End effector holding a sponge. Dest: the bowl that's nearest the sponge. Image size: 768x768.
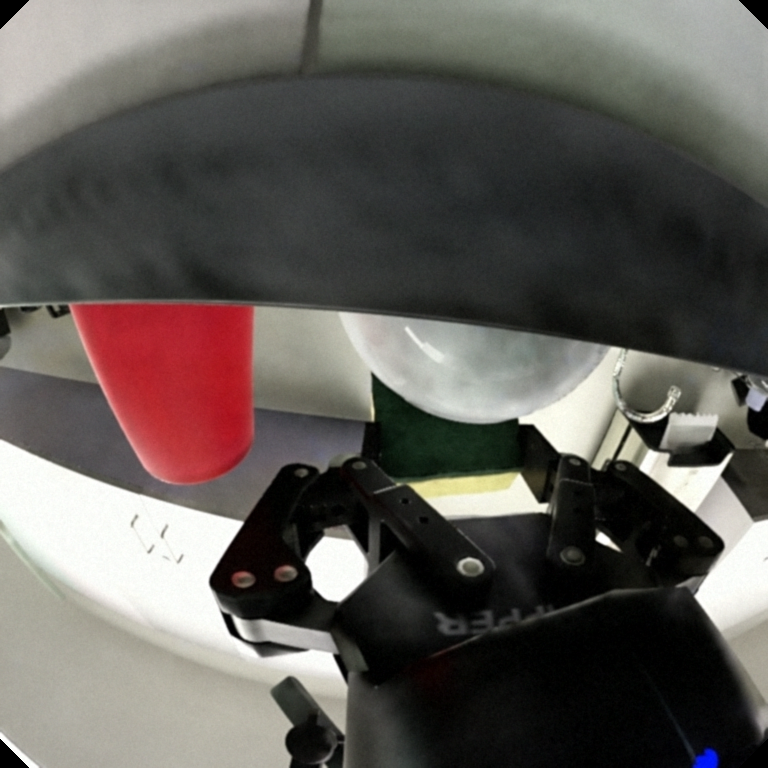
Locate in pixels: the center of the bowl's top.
(461, 381)
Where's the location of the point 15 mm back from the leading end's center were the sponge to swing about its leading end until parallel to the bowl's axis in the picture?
(441, 428)
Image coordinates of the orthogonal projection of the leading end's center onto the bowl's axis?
(453, 416)
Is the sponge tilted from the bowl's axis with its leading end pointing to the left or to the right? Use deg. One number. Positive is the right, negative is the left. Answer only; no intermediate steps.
3
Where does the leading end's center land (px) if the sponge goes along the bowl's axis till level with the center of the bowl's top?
(452, 370)
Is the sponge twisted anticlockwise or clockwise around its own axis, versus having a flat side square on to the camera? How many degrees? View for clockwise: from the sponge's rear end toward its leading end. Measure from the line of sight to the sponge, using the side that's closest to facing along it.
21° clockwise
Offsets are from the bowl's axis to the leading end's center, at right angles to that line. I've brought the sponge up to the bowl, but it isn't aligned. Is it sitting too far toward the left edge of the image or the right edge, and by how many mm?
The left edge, 5 mm
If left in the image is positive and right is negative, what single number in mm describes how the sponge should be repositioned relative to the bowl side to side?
-5 mm
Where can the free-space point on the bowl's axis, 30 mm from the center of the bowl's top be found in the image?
(449, 435)
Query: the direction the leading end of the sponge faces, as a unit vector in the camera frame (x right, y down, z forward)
[0.04, -0.70, -0.71]
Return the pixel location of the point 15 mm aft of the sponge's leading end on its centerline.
(440, 422)
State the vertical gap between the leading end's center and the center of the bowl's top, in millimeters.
19
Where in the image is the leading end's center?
(445, 404)
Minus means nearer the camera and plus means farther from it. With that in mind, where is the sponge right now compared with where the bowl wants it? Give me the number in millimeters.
+10 mm
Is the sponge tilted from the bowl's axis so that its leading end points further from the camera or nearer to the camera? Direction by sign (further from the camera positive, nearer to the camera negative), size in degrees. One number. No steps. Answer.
-16
